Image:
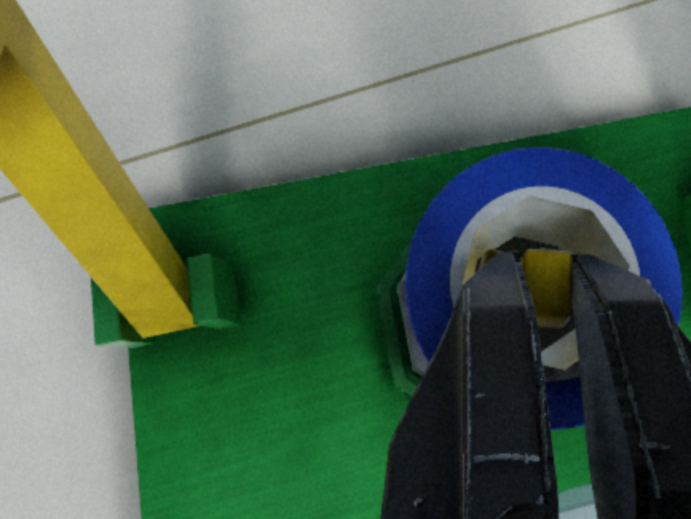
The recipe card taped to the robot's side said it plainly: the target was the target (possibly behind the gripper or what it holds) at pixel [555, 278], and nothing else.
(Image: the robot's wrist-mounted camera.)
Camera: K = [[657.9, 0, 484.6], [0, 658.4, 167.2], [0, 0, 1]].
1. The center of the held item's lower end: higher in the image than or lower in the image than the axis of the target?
lower
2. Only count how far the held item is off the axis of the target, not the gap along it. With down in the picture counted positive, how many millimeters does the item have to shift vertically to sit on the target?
-3.8 mm
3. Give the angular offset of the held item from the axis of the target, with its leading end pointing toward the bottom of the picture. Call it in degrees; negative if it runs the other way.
+9
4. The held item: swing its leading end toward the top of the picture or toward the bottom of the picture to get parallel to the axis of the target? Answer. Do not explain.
up
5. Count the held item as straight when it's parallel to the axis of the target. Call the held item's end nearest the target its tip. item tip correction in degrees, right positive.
-6
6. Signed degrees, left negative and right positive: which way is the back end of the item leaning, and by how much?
-6°
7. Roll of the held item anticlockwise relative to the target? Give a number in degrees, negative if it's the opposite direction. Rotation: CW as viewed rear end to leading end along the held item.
+2
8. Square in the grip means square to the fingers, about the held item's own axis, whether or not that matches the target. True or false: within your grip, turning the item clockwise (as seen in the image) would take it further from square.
True
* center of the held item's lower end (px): (544, 294)
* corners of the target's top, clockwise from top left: (536, 245), (579, 251), (574, 312), (530, 306)
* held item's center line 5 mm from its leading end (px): (546, 286)
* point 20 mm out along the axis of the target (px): (580, 262)
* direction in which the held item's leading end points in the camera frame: [0.02, 0.43, 0.90]
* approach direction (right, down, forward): [-0.09, 0.29, 0.95]
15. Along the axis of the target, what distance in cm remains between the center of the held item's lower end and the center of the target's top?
Hard to tell when looking along the axis: about 0.30 to 1.60 cm. A side view would help.
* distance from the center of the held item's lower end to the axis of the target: 0.53 cm
